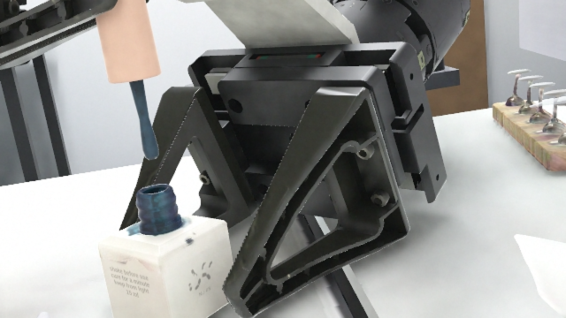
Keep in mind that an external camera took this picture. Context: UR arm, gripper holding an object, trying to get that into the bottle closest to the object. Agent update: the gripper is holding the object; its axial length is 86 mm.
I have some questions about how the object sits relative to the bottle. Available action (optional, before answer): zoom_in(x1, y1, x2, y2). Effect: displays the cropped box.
zoom_in(80, 50, 240, 210)
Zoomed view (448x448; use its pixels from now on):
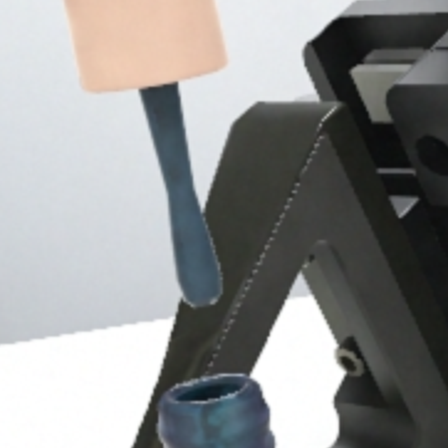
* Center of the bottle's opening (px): [208, 389]
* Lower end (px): [204, 304]
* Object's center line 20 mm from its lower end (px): [166, 123]
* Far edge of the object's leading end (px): [203, 300]
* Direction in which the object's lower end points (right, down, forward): [0.15, 0.96, 0.25]
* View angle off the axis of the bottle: 74 deg
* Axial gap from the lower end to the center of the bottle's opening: 9.8 mm
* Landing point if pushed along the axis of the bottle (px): [221, 389]
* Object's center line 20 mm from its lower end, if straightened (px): [170, 123]

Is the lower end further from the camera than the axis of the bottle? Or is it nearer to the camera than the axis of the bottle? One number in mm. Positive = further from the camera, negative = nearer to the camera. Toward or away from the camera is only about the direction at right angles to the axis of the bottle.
-1.1
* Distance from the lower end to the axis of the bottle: 1.7 mm
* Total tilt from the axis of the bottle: 2 deg
